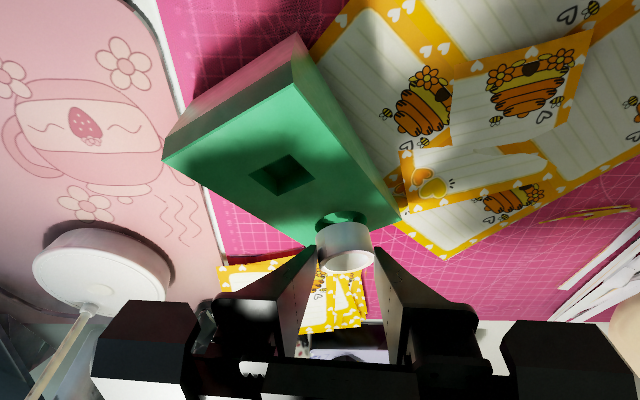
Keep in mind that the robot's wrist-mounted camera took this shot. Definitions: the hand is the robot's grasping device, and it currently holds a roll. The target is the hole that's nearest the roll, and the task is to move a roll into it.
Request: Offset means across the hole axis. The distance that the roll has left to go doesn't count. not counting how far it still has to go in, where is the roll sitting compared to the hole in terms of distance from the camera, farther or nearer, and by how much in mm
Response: nearer, 3.4 mm
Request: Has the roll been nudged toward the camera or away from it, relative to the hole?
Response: Toward it
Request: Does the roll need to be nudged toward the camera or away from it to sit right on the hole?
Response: Away from it
